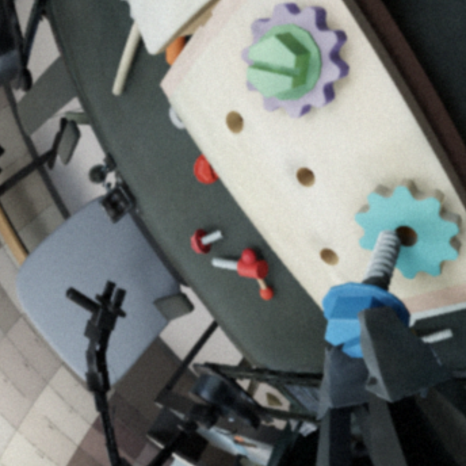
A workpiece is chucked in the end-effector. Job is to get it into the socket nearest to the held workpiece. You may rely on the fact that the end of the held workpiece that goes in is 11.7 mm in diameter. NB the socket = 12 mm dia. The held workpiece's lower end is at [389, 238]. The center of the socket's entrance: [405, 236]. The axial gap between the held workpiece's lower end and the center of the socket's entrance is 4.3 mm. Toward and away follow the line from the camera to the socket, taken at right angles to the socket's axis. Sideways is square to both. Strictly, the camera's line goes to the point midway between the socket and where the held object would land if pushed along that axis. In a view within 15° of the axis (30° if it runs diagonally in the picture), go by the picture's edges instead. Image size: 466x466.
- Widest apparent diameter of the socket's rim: 25 px
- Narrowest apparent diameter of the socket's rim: 19 px
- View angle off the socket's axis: 39°
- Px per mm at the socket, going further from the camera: 1.6
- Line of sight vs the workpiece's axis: 41°
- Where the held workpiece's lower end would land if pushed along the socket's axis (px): [392, 233]

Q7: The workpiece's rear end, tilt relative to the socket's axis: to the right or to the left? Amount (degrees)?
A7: Right, 8°

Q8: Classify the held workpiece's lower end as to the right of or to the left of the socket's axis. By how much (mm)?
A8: Left, 6.3 mm

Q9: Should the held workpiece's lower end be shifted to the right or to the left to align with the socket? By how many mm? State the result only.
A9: Right, 6.3 mm
